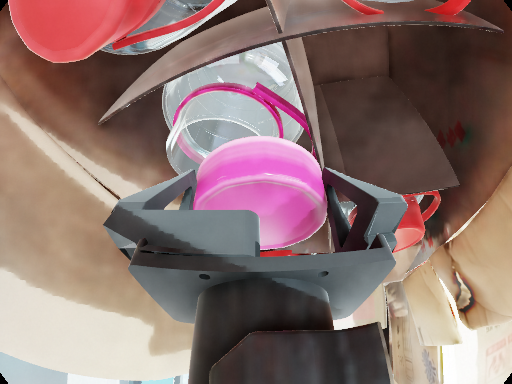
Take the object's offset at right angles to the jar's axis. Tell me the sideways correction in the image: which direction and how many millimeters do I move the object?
Left, 37.1 mm
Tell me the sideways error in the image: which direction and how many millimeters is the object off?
Right, 37.1 mm
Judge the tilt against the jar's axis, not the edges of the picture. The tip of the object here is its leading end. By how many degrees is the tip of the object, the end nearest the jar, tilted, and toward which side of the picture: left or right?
4° to the left
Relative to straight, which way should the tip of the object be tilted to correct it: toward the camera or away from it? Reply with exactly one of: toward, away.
toward
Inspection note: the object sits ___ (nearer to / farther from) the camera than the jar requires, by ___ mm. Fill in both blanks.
Farther from, 11.6 mm
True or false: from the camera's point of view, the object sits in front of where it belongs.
False
